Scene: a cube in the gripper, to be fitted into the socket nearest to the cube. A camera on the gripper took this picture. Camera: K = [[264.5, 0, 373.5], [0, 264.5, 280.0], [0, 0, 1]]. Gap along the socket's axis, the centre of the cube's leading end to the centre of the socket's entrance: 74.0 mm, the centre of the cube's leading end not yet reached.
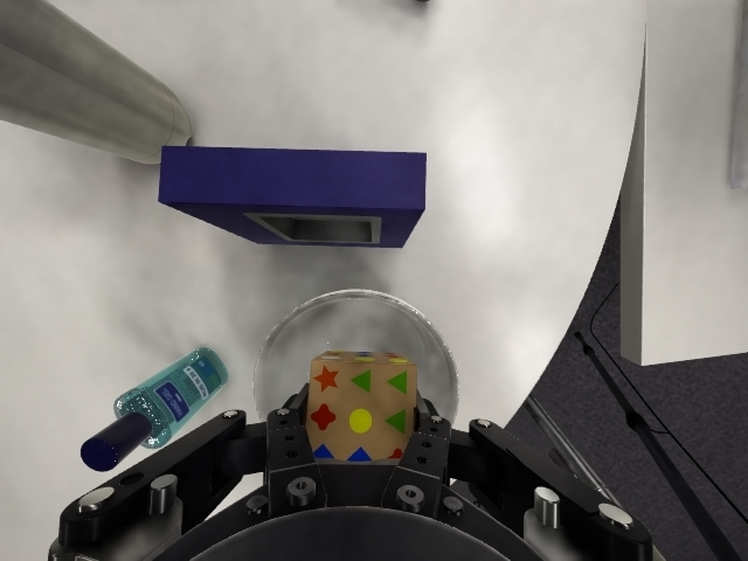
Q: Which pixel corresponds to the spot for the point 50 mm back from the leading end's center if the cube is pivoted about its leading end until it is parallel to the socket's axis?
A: (361, 440)

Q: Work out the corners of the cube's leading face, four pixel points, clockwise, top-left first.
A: (310, 359), (326, 349), (402, 351), (417, 362)

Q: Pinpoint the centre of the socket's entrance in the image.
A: (324, 231)

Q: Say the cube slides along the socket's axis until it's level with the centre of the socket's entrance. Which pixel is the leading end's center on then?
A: (368, 233)

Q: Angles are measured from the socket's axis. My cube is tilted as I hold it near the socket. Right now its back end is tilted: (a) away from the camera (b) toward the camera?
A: b

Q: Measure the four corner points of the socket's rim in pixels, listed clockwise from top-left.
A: (256, 216), (370, 219), (372, 242), (292, 239)

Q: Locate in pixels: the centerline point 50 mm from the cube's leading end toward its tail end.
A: (360, 445)

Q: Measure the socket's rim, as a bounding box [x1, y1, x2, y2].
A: [256, 216, 372, 242]

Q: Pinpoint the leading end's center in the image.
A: (364, 354)

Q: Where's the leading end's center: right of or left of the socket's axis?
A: Right

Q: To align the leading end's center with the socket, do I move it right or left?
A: Left

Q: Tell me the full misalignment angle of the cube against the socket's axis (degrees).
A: 7 degrees
